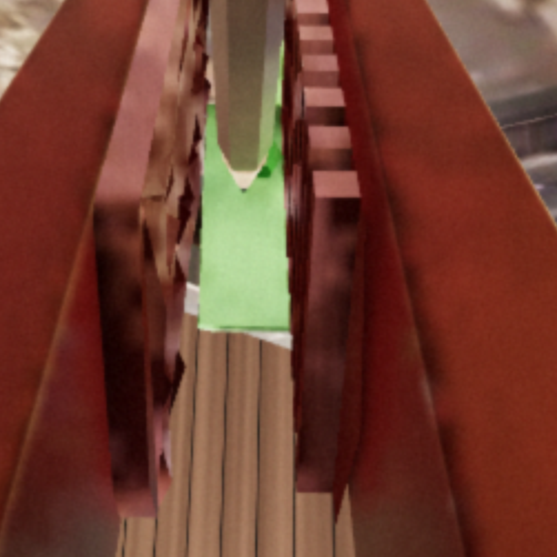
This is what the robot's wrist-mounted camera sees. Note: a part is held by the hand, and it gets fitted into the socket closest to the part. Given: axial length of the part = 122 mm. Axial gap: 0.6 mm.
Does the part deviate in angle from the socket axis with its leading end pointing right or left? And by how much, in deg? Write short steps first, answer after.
Leading end at (243, 191)
50 mm back along its center line: (247, 28)
If it were straight, that would be at (237, 106)
The difference has a component of 9.7 px right
At about 10.24 px/mm, that's 9.7 / 10.24 = 0.9 mm
Its rear end leans asin(0.9 / 50) = 1° that way, so its leading end points left
=> 1° left

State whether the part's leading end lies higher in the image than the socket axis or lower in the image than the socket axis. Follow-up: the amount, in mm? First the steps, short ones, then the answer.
Leading end at (243, 191), socket at (255, 154)
Gap along the axis ≈ 0.6 mm
Pushed straight in, it lands at (243, 191)
Its miss has a component of 37.0 px down in the image
Scale that way ≈ 6.47 px/mm
Offset = 37.0 / 6.47 = 5.7 mm
=> 5.7 mm lower

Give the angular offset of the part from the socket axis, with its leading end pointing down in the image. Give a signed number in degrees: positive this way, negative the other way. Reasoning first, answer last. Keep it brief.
Leading end at (243, 191)
50 mm back along its center line: (247, 28)
If it were straight, that would be at (237, 106)
The difference has a component of 80.3 px up in the image
At about 9.77 px/mm, that's 80.3 / 9.77 = 8.2 mm
Its rear end leans asin(8.2 / 50) = 9° that way, so its leading end points down in the image
=> 9

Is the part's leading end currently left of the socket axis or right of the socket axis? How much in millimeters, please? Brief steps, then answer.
Leading end at (243, 191), socket at (255, 154)
Gap along the axis ≈ 0.6 mm
Pushed straight in, it lands at (243, 191)
Its miss has a component of 12.0 px left
Scale that way ≈ 6.55 px/mm
Offset = 12.0 / 6.55 = 1.8 mm
=> 1.8 mm left

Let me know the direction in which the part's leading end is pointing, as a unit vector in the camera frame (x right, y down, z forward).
[-0.01, 0.42, 0.91]
